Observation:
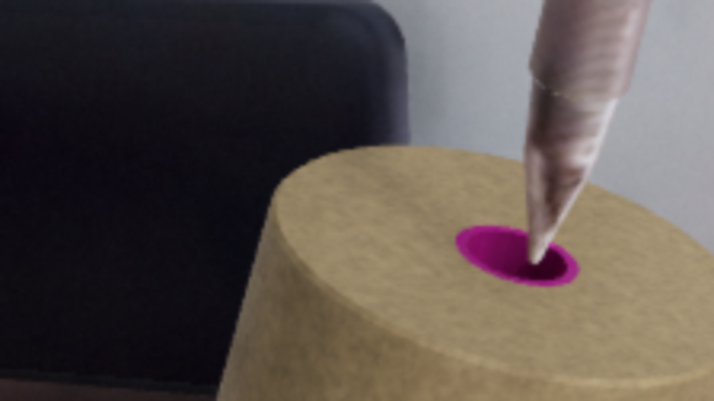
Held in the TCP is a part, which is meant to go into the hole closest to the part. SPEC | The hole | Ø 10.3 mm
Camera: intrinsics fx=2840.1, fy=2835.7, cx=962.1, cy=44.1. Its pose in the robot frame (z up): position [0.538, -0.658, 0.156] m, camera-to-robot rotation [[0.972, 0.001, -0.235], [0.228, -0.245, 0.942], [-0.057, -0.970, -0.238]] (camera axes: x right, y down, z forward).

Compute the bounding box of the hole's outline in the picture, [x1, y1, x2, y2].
[466, 230, 567, 280]
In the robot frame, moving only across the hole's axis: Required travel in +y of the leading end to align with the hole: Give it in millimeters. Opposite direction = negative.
7.1
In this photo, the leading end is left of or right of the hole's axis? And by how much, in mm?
1.7 mm right
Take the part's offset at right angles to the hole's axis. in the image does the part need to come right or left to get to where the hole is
left
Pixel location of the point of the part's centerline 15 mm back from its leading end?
(566, 127)
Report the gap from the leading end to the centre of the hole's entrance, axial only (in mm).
3.4
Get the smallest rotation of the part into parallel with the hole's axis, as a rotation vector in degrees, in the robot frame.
[-6, 1, 2]
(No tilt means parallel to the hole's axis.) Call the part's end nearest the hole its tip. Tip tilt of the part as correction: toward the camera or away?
As correction, the tip should be tilted 6° toward the camera.
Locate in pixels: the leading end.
(533, 260)
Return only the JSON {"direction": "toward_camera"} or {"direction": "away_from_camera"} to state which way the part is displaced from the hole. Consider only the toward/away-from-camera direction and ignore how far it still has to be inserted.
{"direction": "toward_camera"}
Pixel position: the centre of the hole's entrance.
(517, 255)
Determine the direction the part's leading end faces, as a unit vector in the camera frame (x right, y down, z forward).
[-0.27, 0.88, 0.40]
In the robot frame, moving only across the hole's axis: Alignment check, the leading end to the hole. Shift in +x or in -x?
-x
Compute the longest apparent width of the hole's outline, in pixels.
105
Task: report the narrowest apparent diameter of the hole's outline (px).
43
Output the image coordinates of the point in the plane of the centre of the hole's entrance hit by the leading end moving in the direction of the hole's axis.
(524, 291)
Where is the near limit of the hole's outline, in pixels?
(510, 276)
